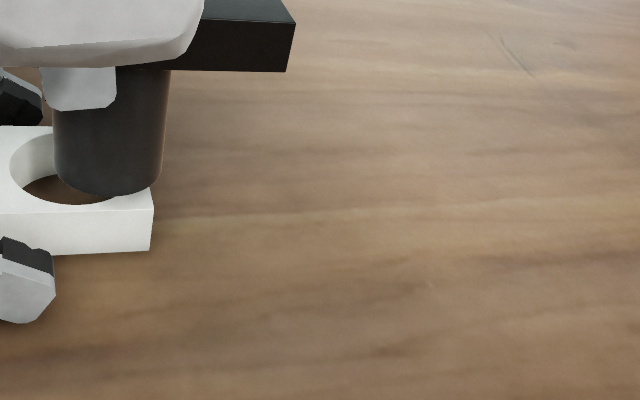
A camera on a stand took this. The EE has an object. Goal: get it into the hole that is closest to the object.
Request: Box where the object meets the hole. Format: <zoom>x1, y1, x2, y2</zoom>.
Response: <zoom>0, 0, 310, 310</zoom>
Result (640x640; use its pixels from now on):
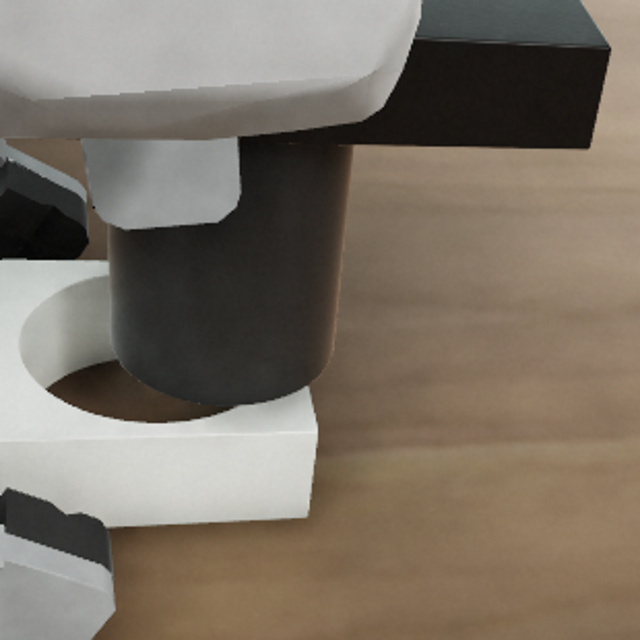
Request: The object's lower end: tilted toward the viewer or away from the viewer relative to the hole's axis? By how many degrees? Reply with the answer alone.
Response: 1° away
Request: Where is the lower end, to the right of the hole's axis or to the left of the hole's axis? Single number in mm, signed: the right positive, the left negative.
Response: 11.2
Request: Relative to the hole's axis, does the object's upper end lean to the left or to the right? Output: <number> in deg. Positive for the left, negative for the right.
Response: 1
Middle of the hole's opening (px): (154, 342)
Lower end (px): (224, 338)
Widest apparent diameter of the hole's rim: 263 px
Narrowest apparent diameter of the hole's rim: 149 px
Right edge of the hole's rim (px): (281, 349)
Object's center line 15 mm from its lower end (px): (227, 265)
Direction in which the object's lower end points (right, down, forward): [-0.22, 0.76, 0.61]
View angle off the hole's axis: 53°
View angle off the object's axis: 52°
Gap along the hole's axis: 1.4 mm
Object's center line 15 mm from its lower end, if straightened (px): (229, 265)
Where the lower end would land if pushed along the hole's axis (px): (224, 345)
